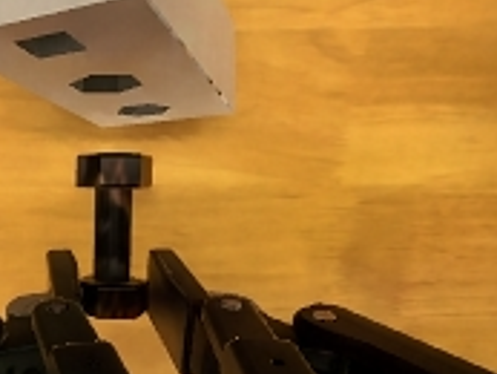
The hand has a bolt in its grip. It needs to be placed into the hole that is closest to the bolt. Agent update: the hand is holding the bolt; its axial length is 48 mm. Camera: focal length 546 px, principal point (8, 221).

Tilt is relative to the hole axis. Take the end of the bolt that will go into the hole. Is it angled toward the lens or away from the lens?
Toward the lens
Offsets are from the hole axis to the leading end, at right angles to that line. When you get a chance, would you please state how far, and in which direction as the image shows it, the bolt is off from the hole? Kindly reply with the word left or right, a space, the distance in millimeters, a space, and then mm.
right 3 mm
